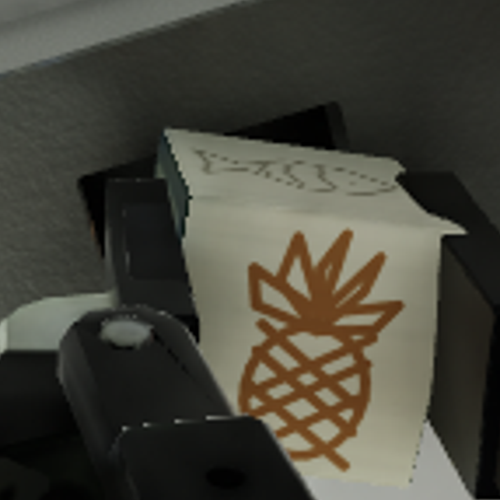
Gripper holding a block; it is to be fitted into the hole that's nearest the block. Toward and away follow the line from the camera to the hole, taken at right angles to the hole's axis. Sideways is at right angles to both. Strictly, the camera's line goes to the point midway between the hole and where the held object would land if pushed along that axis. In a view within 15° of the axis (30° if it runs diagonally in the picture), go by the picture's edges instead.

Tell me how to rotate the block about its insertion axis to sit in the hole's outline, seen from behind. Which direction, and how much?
Counterclockwise, 25.2 degrees

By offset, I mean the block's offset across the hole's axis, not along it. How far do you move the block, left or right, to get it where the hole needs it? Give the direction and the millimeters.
2.4 mm left

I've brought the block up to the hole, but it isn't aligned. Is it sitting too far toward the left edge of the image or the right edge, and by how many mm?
The right edge, 2.4 mm

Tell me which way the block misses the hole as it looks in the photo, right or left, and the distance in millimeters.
Right, 2.4 millimeters

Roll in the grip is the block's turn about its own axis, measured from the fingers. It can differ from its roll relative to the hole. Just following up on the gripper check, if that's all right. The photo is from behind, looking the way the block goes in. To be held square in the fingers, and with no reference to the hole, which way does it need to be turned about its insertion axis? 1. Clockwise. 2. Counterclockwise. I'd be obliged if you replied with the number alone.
2

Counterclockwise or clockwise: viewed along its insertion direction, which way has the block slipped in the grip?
It has slipped clockwise in the grip.
